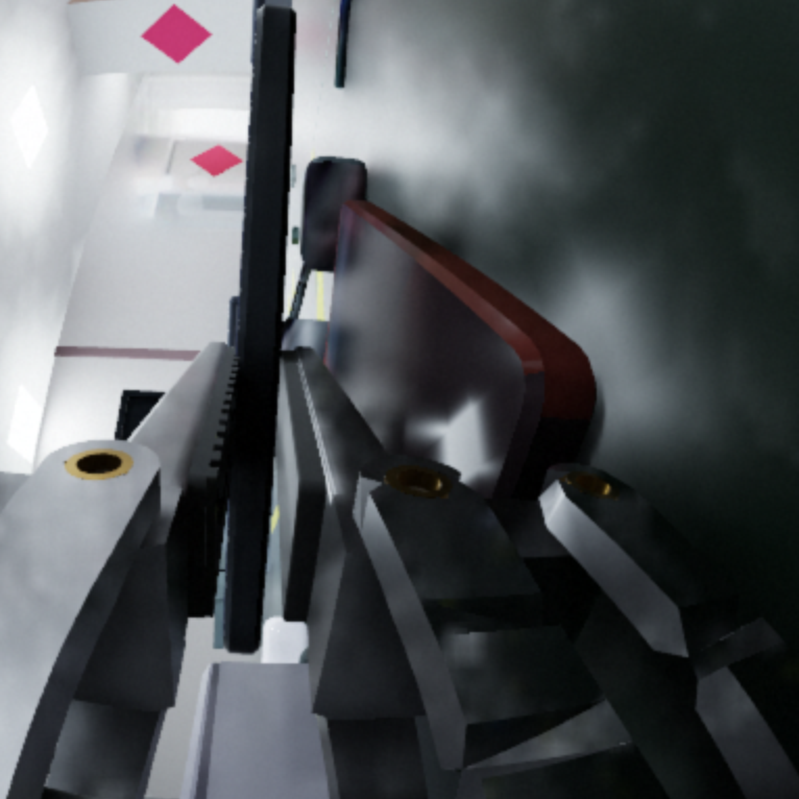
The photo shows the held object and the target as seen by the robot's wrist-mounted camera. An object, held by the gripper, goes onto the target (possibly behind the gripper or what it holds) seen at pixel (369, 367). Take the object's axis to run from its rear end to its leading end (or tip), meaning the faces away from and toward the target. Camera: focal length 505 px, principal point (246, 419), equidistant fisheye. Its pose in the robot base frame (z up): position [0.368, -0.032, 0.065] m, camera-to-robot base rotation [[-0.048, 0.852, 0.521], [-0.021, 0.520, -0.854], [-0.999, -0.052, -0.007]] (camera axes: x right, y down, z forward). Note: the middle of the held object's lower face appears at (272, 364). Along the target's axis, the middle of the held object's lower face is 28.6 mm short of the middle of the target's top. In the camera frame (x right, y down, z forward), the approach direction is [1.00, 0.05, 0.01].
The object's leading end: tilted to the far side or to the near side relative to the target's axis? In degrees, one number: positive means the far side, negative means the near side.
-1

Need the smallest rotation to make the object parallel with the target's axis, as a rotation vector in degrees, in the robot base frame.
[-1, 0, 0]

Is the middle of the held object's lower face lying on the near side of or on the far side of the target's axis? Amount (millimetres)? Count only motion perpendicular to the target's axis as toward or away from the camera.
Unclear from this view: probably between 3 mm to the near side and 8 mm to the far side. I'd look again from closer, or from another side.

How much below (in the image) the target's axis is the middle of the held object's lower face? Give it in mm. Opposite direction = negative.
1

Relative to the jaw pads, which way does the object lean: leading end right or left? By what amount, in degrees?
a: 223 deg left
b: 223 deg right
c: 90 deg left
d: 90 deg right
d

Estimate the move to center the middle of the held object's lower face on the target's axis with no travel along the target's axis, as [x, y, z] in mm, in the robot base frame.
[-2.3, 3.0, 0.0]

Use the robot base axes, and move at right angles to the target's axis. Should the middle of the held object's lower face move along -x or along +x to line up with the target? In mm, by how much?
-x, 2 mm

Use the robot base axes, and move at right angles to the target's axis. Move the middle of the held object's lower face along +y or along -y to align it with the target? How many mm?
+y, 3 mm

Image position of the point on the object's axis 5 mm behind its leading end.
(255, 363)

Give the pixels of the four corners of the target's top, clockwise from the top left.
(341, 198), (548, 371), (395, 704), (322, 367)

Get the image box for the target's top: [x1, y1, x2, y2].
[322, 198, 548, 704]

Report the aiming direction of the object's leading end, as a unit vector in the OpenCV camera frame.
[1.00, 0.06, -0.01]

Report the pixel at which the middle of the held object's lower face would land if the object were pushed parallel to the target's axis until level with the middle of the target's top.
(366, 370)
